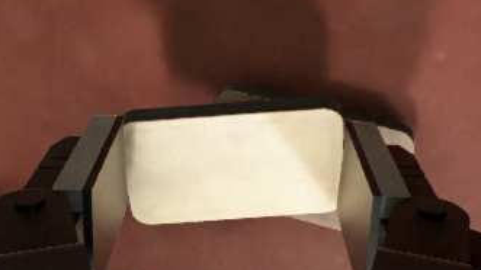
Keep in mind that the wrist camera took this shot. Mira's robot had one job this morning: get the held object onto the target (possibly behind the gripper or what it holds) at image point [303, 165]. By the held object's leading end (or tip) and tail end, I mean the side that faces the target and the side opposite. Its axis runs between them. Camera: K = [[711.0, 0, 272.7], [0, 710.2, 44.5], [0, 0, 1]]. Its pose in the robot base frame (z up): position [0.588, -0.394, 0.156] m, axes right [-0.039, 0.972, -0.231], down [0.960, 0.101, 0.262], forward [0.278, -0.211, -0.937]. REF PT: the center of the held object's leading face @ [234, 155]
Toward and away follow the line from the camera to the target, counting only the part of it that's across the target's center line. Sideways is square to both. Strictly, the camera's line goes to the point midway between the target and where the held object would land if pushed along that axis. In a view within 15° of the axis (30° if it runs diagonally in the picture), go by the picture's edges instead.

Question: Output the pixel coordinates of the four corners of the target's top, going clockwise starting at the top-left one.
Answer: [214, 85], [419, 134], [392, 245], [199, 193]

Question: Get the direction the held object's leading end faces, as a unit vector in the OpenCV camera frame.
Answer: [-0.03, -0.50, 0.87]

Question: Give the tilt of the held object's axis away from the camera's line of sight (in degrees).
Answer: 39

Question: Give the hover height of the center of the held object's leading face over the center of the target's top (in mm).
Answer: 11

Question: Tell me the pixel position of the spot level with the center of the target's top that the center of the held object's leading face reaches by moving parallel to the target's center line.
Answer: [247, 135]

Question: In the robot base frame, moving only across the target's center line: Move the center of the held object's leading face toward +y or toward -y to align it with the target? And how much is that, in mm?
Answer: 14 mm +y

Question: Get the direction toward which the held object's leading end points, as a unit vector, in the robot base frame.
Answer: [-0.23, -0.26, -0.94]

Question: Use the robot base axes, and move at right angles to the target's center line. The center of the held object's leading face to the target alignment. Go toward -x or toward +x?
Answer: +x

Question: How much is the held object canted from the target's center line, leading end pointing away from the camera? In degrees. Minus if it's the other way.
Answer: -6

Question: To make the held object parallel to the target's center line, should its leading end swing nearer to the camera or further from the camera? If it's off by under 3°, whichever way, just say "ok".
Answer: Further

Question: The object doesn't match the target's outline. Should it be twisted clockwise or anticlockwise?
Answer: clockwise

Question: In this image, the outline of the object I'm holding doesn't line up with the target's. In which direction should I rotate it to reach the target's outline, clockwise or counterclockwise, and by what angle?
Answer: Clockwise, 12°.

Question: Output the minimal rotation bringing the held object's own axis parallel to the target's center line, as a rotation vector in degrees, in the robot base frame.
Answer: [15, -14, 0]

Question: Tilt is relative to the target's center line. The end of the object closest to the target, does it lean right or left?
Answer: It leans left.

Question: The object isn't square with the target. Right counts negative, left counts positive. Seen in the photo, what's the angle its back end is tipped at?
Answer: -20°

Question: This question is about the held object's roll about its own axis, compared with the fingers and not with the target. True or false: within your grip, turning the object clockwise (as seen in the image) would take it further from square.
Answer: False
